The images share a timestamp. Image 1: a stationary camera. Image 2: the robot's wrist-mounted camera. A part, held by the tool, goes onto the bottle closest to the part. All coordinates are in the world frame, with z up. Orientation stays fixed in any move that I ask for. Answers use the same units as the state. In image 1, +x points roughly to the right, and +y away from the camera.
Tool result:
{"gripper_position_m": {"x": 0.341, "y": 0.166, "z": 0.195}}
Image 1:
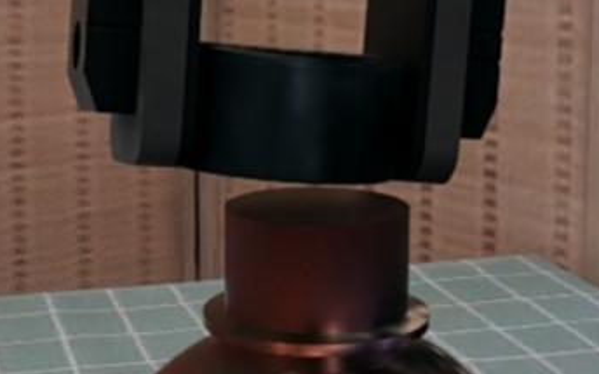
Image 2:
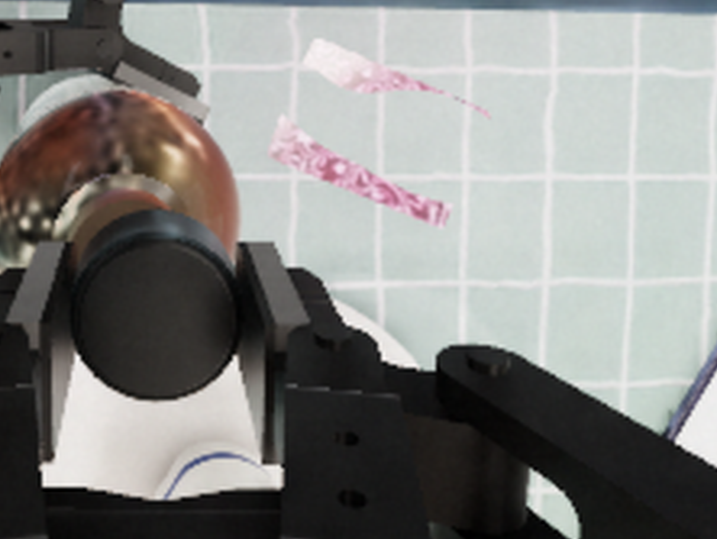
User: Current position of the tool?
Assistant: {"x": 0.341, "y": 0.166, "z": 0.195}

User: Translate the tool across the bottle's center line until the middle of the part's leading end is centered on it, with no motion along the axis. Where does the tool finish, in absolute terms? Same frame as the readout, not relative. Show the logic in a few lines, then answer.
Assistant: Now at {"x": 0.341, "y": 0.166, "z": 0.195}
Move by {"x": 0.005, "y": -0.002, "z": 0.000}
x: 0.341 + 0.005 = 0.346
y: 0.166 - 0.002 = 0.164
z: 0.195 + 0.000 = 0.195
Final answer: {"x": 0.346, "y": 0.164, "z": 0.195}
